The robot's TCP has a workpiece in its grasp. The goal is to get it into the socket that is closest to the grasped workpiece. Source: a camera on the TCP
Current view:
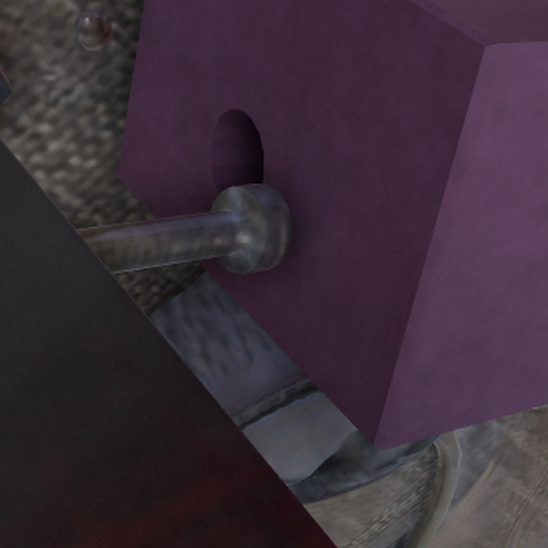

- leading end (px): x=270, y=225
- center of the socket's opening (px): x=236, y=160
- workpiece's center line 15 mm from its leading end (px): x=120, y=248
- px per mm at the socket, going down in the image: 11.7
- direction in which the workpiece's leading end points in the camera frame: [0.71, -0.08, 0.70]
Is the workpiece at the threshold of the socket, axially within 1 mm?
yes
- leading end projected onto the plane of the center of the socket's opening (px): x=276, y=224
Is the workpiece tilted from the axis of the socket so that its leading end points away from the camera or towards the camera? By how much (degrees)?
away, 8°
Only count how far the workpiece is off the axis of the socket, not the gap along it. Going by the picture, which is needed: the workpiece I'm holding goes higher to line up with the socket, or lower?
higher
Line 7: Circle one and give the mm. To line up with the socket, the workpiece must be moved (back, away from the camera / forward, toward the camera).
Back, away from the camera, 4.9 mm
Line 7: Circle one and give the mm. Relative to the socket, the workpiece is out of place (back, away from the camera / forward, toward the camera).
Forward, toward the camera, 4.9 mm
